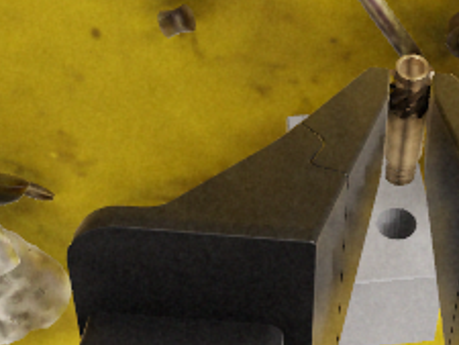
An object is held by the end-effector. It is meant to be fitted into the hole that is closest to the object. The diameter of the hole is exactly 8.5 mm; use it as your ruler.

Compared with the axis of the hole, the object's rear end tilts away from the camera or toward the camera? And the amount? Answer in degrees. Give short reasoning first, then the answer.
If it were straight, the object would be seen about 43° from end-on
It's seen about 34° from end-on
Its rear end leans 43 - 34 = 9° toward the camera, so its leading end points away from the camera
So: Toward, 9 degrees

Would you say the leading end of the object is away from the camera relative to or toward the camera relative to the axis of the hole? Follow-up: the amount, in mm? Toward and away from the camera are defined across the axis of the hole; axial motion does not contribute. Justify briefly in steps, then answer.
Leading end at [399, 171], hole at [396, 223]
Gap along the axis ≈ 12.4 mm
Pushed straight in, it lands at [395, 211]
Its miss has a component of 11.9 px away from the camera
Scale that way ≈ 3.67 px/mm
Offset = 11.9 / 3.67 = 3.2 mm
So: Away, 3.2 mm
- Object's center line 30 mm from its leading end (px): [411, 77]
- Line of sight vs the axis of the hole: 40 degrees
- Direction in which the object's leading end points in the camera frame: [-0.10, 0.60, 0.80]
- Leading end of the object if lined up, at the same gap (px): [400, 183]
